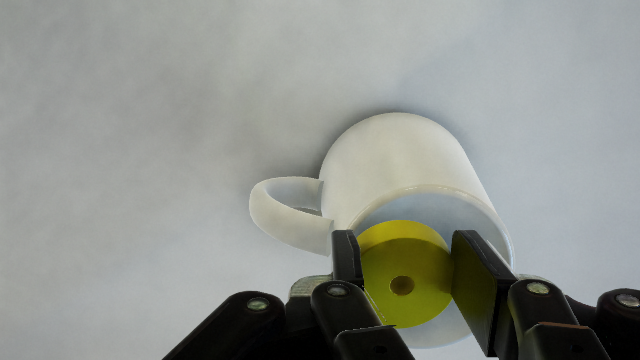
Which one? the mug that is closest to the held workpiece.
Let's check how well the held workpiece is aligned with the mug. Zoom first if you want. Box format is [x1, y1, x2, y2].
[260, 30, 590, 360]
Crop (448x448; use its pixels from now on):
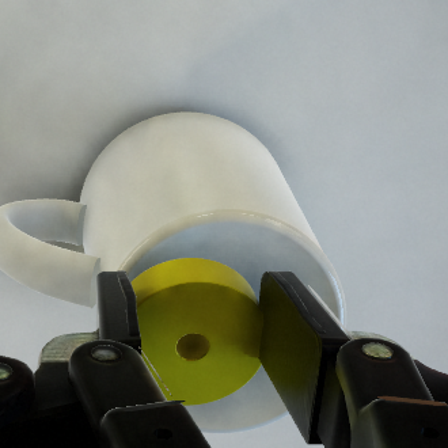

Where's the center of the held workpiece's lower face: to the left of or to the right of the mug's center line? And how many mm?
Left, 8.7 mm

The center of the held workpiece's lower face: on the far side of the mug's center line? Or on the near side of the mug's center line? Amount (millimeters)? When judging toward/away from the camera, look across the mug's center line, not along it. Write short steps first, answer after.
Leading end at (185, 319), mug at (223, 326)
Gap along the axis ≈ 10.0 mm
Pushed straight on, it lands at (181, 303)
Its miss has a component of 34.2 px to the near side
Scale that way ≈ 3.51 px/mm
Offset = 34.2 / 3.51 = 9.7 mm
Answer: Near side, 9.7 mm

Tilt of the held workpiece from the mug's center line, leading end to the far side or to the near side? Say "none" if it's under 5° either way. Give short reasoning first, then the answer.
Leading end at (185, 319)
10 mm back along its center line: (191, 344)
If it were straight, that would be at (189, 337)
The difference has a component of 7.6 px to the far side
At about 3.88 px/mm, that's 7.6 / 3.88 = 2.0 mm
Its tail end leans asin(2.0 / 10) = 12° that way, so its leading end points to the near side
Answer: Near side
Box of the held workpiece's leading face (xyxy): [112, 256, 257, 377]
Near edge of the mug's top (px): (195, 236)
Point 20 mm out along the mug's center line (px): (236, 363)
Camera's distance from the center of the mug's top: 19.9 cm
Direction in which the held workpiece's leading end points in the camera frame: [-0.03, -0.45, 0.89]
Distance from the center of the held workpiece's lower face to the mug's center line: 13.1 mm
